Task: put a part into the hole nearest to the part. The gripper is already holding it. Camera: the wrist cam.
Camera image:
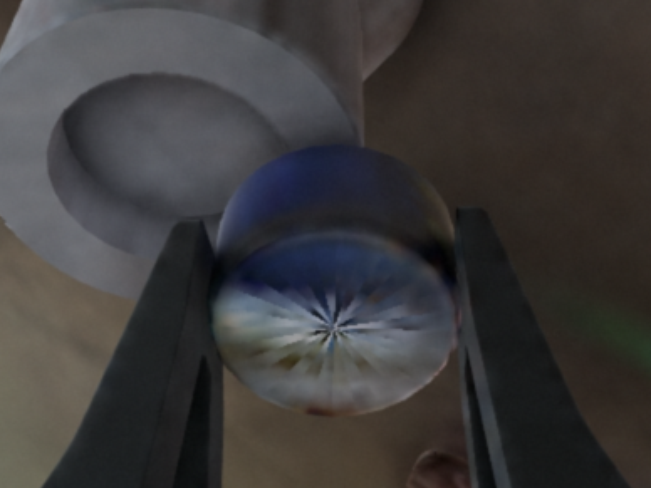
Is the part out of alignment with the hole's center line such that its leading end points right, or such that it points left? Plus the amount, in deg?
right, 1°

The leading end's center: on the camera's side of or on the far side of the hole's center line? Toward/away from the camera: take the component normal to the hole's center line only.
far side

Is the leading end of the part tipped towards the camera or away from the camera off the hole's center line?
away

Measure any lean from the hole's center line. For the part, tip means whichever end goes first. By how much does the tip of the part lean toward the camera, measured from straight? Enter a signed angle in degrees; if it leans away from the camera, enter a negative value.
-8°

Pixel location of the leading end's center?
(336, 246)

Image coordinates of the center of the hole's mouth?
(170, 174)

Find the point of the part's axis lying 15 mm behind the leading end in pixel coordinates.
(334, 321)

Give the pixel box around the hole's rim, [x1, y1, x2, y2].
[46, 73, 291, 261]

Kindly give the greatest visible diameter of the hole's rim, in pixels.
247 px

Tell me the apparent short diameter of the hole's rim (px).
186 px

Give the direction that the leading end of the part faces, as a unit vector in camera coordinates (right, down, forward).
[0.00, -0.56, 0.83]

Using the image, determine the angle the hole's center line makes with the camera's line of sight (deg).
40°

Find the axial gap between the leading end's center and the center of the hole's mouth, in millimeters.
6.3 mm

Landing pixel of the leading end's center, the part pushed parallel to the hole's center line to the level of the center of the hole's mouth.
(336, 214)

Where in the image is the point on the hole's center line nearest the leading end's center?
(164, 207)

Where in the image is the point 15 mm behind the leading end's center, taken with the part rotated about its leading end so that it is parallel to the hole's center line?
(335, 334)
